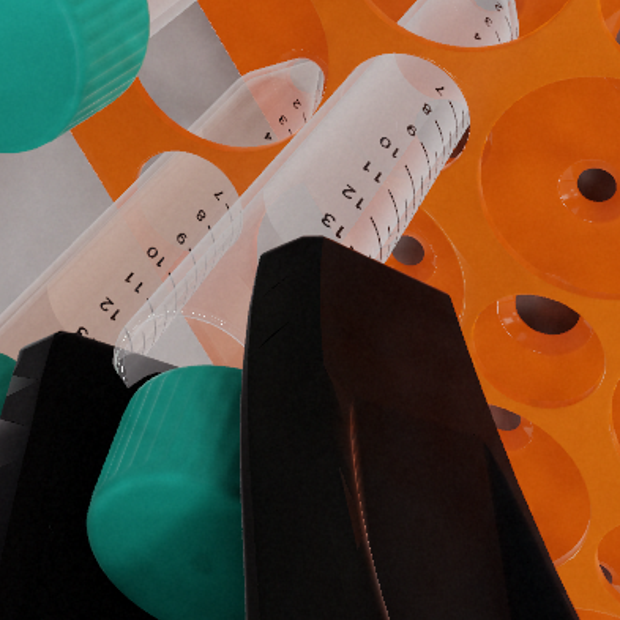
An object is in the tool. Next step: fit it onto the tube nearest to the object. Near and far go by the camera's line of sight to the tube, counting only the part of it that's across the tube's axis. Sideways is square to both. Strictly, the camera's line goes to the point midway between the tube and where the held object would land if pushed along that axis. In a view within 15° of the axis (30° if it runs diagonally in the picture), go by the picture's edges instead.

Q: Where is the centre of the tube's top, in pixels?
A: [195, 387]
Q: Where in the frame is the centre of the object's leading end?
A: [243, 457]
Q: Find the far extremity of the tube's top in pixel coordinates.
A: [159, 443]
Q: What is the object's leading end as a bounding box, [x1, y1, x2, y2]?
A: [125, 362, 367, 545]
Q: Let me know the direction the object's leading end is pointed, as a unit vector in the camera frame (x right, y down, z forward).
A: [0.32, -0.53, 0.78]
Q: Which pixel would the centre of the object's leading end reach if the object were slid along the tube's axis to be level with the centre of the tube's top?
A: [260, 430]
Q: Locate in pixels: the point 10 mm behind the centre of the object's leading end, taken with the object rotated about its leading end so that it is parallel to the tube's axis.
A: [194, 536]
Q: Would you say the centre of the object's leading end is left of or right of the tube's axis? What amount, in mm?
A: Right, 6.7 mm
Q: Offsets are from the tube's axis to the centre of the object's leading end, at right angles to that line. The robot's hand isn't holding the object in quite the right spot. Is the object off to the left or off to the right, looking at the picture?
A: It's off to the right.
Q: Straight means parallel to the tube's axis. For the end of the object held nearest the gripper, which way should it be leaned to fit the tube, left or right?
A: left
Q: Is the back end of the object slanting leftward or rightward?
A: It slants rightward.
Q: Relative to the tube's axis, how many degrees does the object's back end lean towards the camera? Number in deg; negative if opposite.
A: -5
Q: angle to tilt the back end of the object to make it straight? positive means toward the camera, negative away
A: +5°
